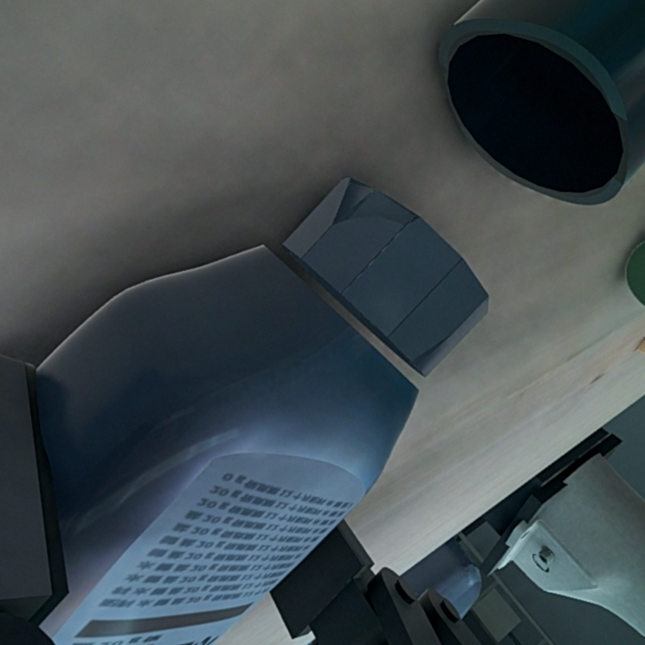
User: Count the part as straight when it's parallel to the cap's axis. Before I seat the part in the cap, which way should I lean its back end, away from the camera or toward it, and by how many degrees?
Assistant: Away from the camera, by 4 degrees.
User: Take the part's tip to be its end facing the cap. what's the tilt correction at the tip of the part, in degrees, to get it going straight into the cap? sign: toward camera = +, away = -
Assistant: +4°
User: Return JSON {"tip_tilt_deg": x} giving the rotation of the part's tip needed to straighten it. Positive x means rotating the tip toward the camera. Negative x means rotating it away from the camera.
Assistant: {"tip_tilt_deg": 4}
